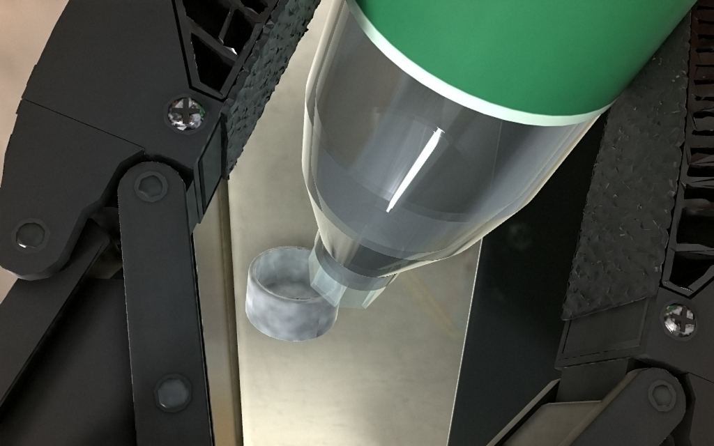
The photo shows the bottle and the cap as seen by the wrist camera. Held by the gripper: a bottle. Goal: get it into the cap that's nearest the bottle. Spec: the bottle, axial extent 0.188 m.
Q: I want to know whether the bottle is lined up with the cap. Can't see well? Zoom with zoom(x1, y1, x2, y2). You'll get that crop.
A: zoom(90, 0, 500, 410)
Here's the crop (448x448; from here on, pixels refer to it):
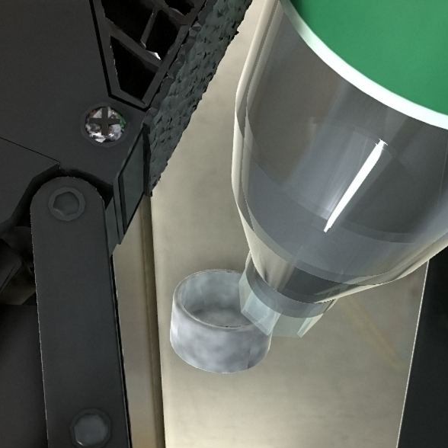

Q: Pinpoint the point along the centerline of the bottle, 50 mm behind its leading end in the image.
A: (345, 178)

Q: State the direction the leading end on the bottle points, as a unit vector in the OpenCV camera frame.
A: [-0.30, 0.58, 0.76]

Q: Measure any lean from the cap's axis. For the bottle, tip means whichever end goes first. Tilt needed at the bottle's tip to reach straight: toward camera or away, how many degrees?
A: Toward, 18.8°

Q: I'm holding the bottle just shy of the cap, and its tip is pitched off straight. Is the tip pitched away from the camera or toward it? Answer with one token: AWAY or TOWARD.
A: AWAY

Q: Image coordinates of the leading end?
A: (279, 300)

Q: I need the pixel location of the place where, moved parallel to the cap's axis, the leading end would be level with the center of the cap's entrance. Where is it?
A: (276, 320)

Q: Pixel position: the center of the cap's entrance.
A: (226, 298)

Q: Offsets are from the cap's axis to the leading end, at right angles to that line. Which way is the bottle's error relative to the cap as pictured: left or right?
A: Right

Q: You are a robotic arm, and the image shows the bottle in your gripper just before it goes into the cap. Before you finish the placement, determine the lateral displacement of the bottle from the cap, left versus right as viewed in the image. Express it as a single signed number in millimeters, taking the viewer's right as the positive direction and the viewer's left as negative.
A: +14.5 mm

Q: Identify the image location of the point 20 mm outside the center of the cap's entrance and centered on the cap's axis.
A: (234, 238)

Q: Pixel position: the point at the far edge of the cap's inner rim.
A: (231, 272)

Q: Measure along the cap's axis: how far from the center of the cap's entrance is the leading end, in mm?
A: 6.8 mm

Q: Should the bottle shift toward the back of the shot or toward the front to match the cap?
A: Toward the back

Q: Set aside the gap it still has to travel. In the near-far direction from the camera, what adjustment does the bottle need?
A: Move it farther from the camera.

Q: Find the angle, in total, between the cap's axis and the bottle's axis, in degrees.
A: 21.0°
